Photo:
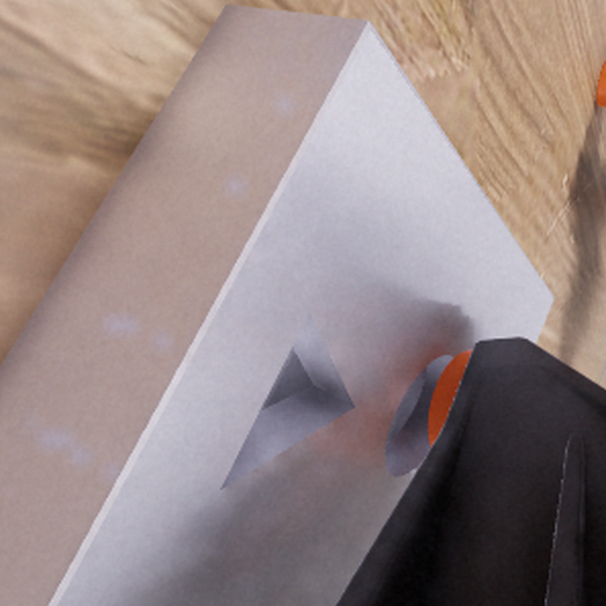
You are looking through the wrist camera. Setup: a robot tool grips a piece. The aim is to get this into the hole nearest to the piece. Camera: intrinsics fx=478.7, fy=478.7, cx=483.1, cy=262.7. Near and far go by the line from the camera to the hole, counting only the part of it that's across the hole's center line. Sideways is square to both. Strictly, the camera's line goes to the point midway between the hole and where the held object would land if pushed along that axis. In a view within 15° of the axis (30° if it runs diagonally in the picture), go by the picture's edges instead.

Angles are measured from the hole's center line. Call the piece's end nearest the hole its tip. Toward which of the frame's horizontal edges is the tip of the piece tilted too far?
Toward the bottom edge
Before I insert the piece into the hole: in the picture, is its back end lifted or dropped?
Lifted
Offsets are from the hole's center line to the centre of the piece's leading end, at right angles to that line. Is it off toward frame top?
Yes
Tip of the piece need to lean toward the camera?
Yes
